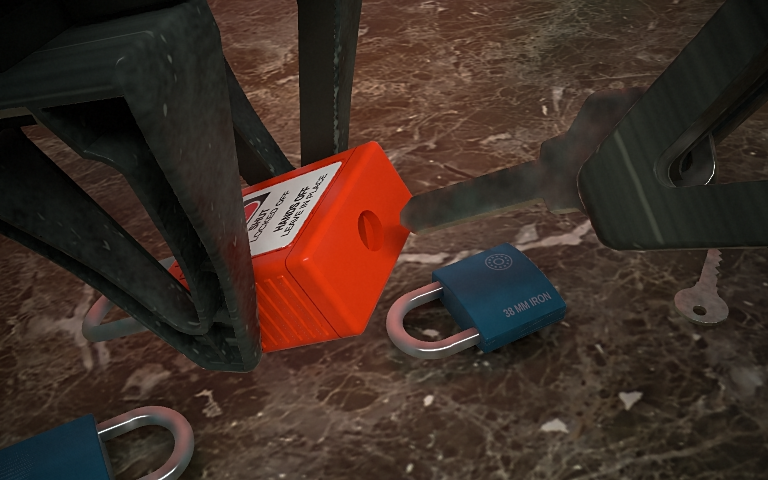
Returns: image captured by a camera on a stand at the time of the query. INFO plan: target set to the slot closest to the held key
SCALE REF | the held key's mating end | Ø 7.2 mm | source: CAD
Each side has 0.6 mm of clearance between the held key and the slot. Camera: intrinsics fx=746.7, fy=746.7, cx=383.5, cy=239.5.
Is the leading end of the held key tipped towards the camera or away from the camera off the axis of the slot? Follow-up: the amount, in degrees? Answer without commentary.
0 deg
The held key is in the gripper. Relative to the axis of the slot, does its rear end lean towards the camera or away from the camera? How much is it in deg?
0 deg
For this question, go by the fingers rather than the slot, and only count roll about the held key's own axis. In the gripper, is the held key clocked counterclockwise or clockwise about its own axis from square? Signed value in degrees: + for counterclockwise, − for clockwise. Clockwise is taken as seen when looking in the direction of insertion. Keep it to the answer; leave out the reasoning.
-14
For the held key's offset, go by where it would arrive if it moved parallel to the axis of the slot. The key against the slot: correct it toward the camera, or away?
away
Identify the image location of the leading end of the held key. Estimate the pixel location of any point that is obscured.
[402, 219]
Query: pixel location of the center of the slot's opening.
[371, 230]
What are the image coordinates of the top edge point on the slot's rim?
[365, 210]
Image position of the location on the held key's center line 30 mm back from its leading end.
[549, 177]
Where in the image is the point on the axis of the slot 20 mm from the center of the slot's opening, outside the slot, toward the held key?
[458, 205]
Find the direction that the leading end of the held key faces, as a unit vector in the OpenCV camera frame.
[-0.80, 0.22, 0.56]
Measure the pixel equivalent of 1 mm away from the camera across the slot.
2.9
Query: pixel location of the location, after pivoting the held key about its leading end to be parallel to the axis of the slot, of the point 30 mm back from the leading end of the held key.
[550, 177]
